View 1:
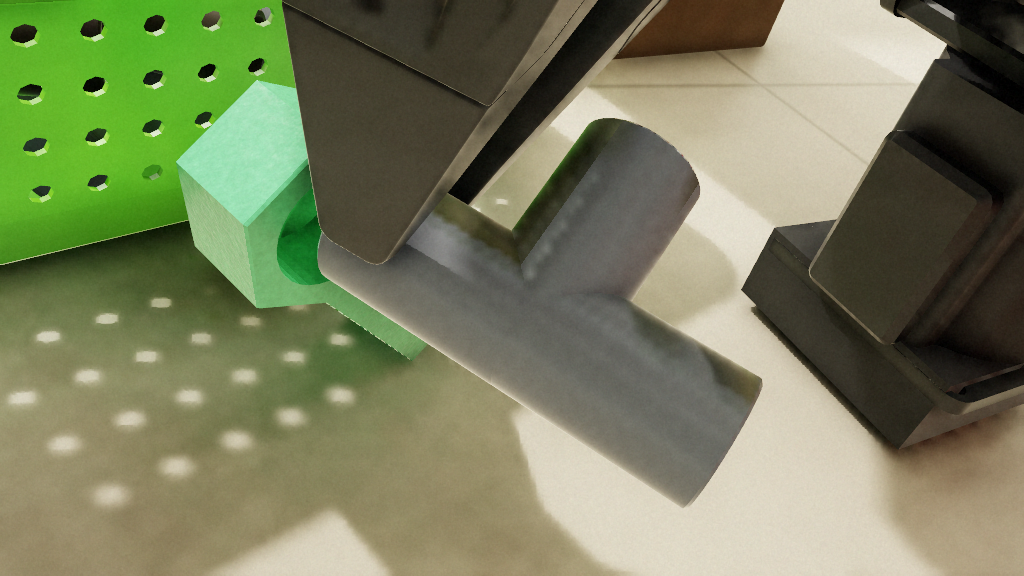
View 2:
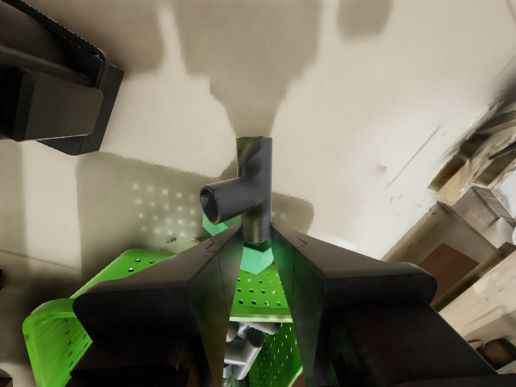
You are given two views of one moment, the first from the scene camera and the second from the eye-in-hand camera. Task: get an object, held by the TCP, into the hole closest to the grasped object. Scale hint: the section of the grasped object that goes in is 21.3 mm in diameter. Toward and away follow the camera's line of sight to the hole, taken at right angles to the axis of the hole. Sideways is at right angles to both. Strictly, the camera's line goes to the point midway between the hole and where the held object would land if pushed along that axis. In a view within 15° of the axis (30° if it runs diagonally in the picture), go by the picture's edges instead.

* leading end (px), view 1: (360, 219)
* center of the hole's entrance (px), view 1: (335, 228)
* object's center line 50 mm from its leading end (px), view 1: (631, 387)
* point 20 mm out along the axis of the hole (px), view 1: (415, 297)
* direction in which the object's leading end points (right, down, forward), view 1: [-0.83, -0.51, 0.23]
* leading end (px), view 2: (256, 234)
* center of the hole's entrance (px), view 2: (254, 235)
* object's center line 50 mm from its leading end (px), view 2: (254, 163)
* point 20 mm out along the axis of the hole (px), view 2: (261, 212)
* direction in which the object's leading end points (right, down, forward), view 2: [0.02, 0.94, 0.35]
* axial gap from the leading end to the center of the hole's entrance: 5 mm
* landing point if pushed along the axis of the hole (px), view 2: (254, 239)
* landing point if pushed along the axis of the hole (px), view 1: (342, 204)
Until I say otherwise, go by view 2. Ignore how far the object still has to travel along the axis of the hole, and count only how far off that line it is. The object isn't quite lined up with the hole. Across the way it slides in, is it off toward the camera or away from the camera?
toward
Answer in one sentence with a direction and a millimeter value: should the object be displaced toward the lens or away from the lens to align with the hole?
It should be displaced 5 mm away from the lens.
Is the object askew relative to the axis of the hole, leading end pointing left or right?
right
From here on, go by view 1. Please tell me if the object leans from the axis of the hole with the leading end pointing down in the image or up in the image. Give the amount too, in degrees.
down, 7.7°
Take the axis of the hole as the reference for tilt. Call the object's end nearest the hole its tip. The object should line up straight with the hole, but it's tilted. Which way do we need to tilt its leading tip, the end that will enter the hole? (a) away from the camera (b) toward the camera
a
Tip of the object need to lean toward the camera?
No
